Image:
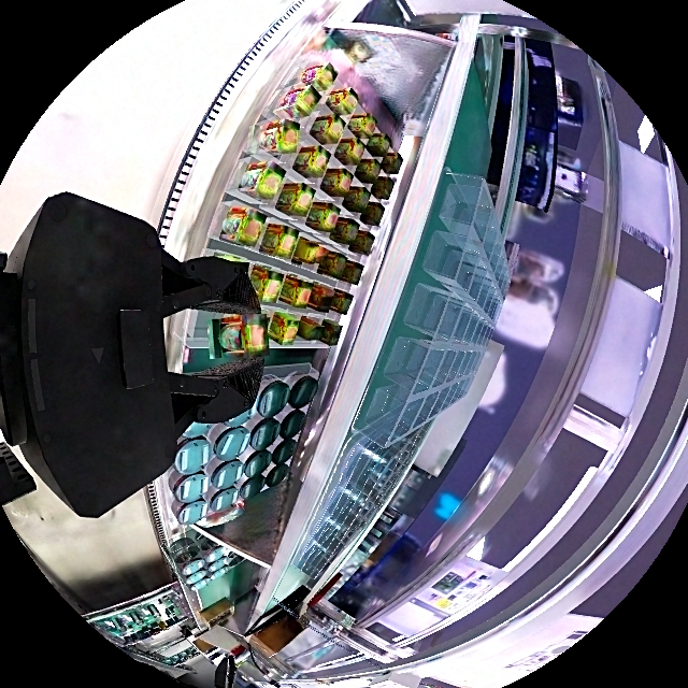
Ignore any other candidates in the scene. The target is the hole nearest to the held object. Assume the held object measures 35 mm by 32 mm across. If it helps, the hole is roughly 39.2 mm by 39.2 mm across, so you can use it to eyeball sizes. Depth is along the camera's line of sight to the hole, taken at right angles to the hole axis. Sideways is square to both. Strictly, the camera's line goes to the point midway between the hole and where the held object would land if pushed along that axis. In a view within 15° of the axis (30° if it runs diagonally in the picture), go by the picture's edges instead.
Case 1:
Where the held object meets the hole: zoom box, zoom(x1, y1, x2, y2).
zoom(150, 250, 310, 410)
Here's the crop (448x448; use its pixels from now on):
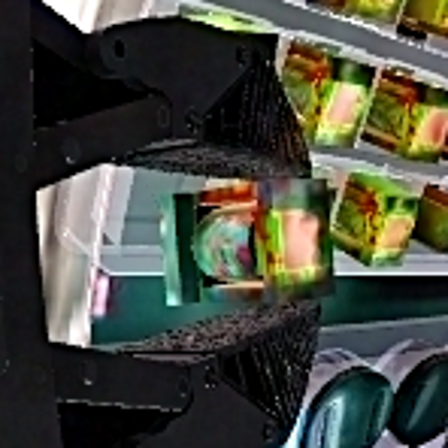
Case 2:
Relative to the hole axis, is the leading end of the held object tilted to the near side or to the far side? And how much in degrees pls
far side, 13°
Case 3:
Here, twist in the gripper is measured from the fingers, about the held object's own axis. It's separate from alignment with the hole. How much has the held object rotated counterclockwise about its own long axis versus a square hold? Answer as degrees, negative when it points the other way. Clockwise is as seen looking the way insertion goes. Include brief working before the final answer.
Across its leading end, its midline runs from (200, 204) to (206, 287)
Square in the fingers, that would run from (200, 204) to (206, 287)
So it's rolled about 0°
Final answer: 0
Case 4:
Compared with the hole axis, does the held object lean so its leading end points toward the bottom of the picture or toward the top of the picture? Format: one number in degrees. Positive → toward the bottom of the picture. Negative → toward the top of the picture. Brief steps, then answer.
Leading end at (203, 245)
50 mm back along its center line: (299, 239)
If it were straight, that would be at (292, 314)
The difference has a component of 64.5 px toward the top of the picture
At about 3.74 px/mm, that's 64.5 / 3.74 = 17.2 mm
Its rear end leans asin(17.2 / 50) = 20° that way, so its leading end points toward the bottom of the picture
Final answer: 20
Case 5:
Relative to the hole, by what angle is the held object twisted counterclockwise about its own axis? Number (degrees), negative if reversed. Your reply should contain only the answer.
6
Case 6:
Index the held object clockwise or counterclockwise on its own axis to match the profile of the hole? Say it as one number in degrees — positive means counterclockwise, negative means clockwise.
-6
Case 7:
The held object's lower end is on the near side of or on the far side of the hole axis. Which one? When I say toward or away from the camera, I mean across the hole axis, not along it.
near side
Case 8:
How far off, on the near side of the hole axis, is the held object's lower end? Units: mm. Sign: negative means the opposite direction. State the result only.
3.7
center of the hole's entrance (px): (178, 203)
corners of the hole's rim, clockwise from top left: (141, 141), (238, 154), (212, 258), (117, 256)
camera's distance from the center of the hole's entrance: 26.6 cm
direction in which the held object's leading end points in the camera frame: [-0.84, 0.02, 0.53]
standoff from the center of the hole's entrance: 31.1 mm
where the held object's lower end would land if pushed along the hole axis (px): (161, 212)
